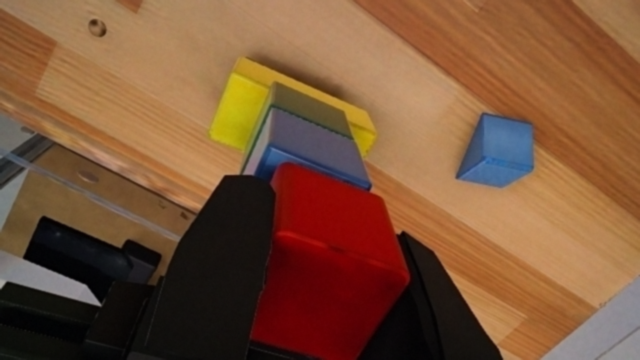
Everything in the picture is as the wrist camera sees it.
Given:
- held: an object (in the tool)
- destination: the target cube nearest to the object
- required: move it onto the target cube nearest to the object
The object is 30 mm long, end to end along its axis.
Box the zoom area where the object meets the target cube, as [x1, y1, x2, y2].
[140, 60, 440, 360]
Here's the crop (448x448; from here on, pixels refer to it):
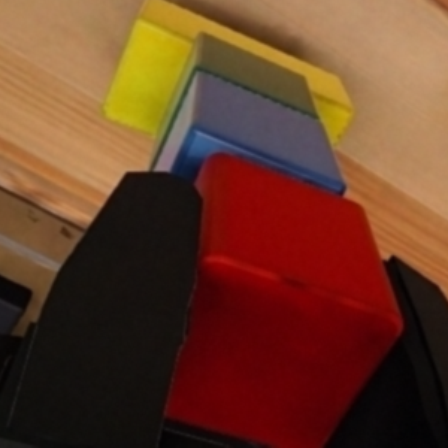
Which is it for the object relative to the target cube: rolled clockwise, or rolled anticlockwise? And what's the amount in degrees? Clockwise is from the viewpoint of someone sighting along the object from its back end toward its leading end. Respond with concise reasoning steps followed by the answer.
Across its leading end, its midline runs from x=178, y=216 to x=333, y=270
Matched to the target cube, that would run from x=179, y=215 to x=332, y=271
So it's rolled about 1° anticlockwise
Final answer: 1° anticlockwise
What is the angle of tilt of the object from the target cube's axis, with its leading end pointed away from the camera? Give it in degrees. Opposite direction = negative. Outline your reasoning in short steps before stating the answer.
If it were straight, the object would be seen about 32° from end-on
It's seen about 34° from end-on
Its back end leans 34 - 32 = 2° further from the camera, so its leading end points nearer to the camera
Final answer: -2
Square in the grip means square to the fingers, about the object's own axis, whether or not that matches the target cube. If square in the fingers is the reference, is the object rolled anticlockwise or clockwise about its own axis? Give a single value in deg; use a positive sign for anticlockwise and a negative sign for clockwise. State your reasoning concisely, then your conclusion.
Across its leading end, its midline runs from x=178, y=216 to x=333, y=270
Square in the fingers, that would run from x=178, y=215 to x=332, y=270
So it's rolled about 1° anticlockwise
Final answer: 1
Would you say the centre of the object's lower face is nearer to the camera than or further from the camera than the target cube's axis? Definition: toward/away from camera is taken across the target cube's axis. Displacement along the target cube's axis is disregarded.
Further
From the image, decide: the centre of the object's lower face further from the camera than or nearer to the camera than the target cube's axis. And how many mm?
3.6 mm further
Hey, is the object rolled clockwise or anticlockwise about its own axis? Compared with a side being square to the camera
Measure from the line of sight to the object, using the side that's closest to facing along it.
Clockwise
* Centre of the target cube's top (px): x=237, y=226
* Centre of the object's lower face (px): x=258, y=244
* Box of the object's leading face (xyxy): [149, 144, 371, 328]
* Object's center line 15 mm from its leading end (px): x=261, y=297
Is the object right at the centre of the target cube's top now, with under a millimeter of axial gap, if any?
Yes
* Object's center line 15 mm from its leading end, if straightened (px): x=262, y=296
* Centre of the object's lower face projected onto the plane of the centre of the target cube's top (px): x=258, y=242
